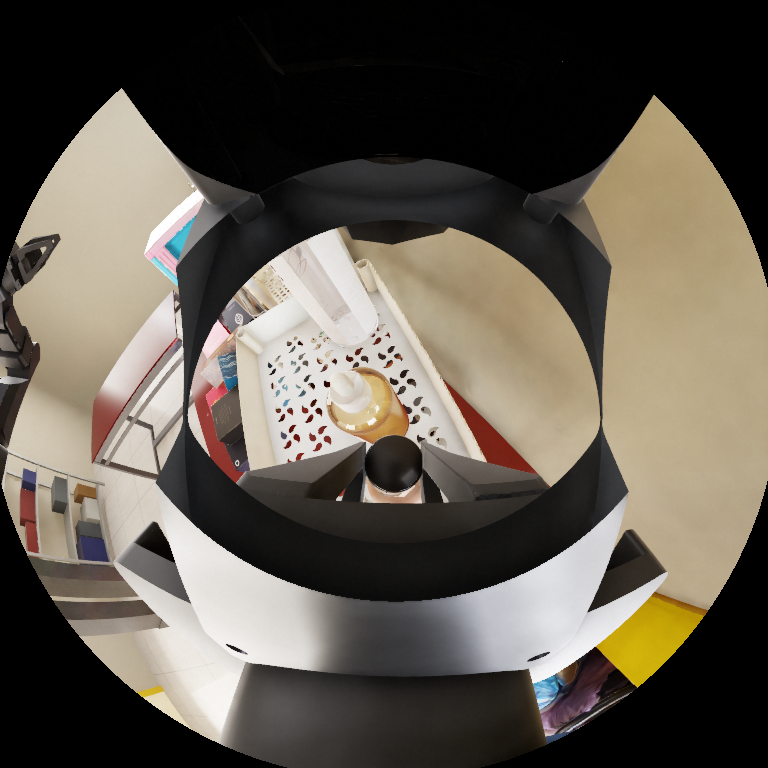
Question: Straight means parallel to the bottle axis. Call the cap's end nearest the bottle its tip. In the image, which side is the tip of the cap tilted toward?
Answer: Left
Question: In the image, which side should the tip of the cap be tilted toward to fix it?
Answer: Right
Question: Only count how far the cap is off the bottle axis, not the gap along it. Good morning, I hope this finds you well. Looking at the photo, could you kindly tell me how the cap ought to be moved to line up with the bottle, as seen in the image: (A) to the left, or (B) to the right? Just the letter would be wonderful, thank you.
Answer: A
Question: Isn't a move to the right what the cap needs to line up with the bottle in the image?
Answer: No
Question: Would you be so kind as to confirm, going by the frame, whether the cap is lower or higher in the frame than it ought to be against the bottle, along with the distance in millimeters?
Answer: Higher, 4 mm
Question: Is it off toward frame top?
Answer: Yes
